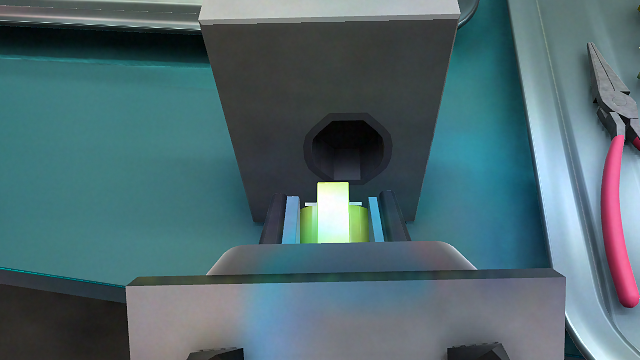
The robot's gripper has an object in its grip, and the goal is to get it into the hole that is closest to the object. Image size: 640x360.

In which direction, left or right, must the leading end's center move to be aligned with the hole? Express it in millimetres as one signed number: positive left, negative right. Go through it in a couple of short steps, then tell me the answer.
Leading end at (333, 200), hole at (347, 152)
Gap along the axis ≈ 22.2 mm
Pushed straight in, it lands at (333, 139)
Its miss has a component of 14.2 px left
Scale that way ≈ 3.27 px/mm
Offset = 14.2 / 3.27 = 4.3 mm
So: -4.3

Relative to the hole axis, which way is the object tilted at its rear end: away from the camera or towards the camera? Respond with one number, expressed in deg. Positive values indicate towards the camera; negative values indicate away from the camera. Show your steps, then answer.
If it were straight, the object would be seen about 56° from end-on
It's seen about 68° from end-on
Its rear end leans 68 - 56 = 12° away from the camera, so its leading end points towards the camera
So: -12

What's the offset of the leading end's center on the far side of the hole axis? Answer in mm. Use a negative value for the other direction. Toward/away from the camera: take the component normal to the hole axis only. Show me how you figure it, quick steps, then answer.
Leading end at (333, 200), hole at (347, 152)
Gap along the axis ≈ 22.2 mm
Pushed straight in, it lands at (333, 139)
Its miss has a component of 13.2 px towards the camera
Scale that way ≈ 2.11 px/mm
Offset = 13.2 / 2.11 = 6.3 mm
So: -6.3
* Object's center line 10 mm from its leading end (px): (333, 235)
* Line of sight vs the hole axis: 51°
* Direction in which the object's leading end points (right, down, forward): [0.00, -0.91, 0.42]
